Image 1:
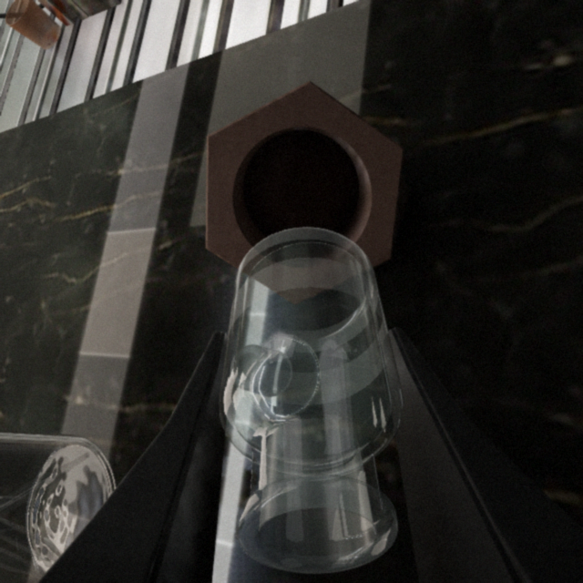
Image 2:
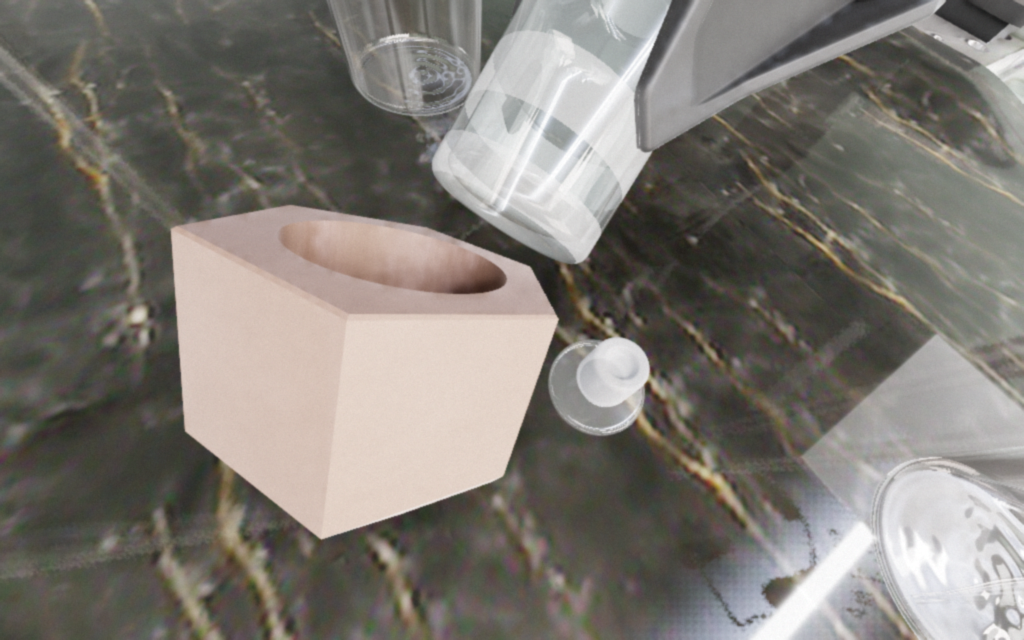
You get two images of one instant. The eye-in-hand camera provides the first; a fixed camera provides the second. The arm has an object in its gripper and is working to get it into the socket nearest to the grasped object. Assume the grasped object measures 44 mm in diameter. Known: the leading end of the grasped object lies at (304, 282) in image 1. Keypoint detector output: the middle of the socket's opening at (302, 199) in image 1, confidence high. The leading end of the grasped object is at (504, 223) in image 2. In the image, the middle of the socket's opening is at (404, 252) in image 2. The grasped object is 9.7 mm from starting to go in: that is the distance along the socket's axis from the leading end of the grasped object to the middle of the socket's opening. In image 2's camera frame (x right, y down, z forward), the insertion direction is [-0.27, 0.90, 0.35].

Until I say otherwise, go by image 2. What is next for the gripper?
Swing the object's tail end 18° left and 13° towards the camera, pivoting on its leading end. Shift the object 21 mm left and 14 mm towards the camera. Then push it straight in.
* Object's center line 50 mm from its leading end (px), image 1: (311, 408)
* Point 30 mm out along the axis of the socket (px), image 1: (303, 211)
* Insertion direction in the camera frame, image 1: [0.01, -0.28, 0.96]
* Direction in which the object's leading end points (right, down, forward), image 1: [-0.01, -0.62, 0.79]
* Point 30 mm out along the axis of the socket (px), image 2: (431, 93)
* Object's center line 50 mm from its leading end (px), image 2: (612, 42)
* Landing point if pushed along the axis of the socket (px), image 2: (495, 260)
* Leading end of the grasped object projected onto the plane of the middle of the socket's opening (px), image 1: (304, 275)
